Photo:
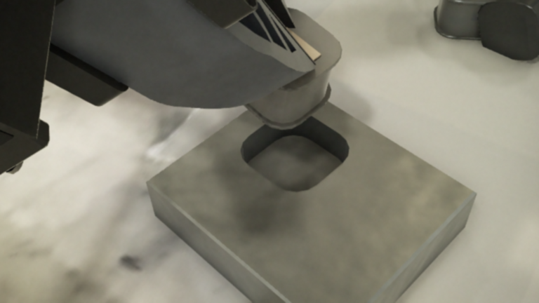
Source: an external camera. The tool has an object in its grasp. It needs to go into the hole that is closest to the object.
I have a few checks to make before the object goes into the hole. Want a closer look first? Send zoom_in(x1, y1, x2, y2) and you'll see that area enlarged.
zoom_in(120, 20, 380, 280)
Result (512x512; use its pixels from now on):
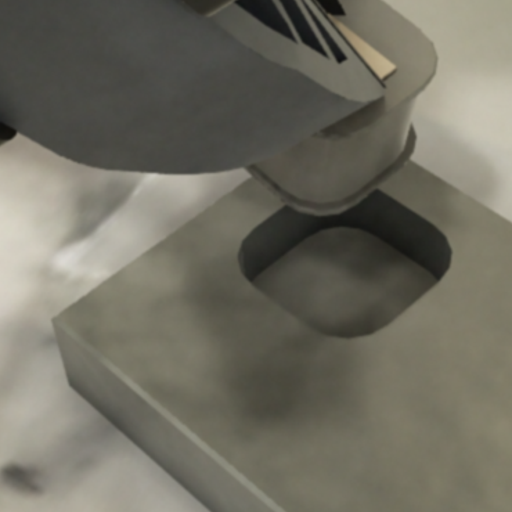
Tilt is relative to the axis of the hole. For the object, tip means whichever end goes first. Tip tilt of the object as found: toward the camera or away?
As found, the tip is tilted 10° away from the camera.
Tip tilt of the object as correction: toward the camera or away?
As correction, the tip should be tilted 10° toward the camera.
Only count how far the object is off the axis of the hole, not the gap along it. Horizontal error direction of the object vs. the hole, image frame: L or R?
L
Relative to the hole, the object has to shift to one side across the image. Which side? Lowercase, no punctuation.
right
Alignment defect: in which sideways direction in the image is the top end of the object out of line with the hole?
Right
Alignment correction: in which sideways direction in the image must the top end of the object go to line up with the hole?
Left
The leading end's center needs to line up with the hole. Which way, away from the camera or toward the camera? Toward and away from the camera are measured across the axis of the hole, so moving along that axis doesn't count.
Toward
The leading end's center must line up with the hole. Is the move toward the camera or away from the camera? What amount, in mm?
3.2 mm toward
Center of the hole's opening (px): (344, 254)
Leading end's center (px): (317, 135)
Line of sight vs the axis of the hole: 42 deg
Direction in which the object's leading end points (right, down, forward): [-0.09, 0.53, 0.84]
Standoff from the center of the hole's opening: 24.6 mm
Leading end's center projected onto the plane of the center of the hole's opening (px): (319, 240)
